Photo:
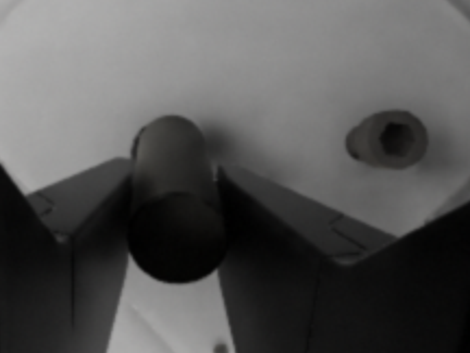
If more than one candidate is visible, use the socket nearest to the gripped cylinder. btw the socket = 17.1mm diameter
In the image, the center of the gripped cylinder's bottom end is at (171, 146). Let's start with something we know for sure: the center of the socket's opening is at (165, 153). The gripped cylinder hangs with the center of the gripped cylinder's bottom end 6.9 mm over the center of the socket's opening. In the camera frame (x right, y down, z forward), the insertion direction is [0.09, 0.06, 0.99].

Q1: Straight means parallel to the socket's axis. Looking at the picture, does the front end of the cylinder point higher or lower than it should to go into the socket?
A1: higher
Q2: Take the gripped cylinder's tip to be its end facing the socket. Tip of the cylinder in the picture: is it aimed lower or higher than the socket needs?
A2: higher
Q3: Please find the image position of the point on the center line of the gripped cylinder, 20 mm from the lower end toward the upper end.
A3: (173, 175)
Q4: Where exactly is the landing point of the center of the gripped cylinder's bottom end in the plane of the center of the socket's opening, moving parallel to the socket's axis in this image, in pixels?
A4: (170, 147)
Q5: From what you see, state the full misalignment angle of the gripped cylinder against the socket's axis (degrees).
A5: 19
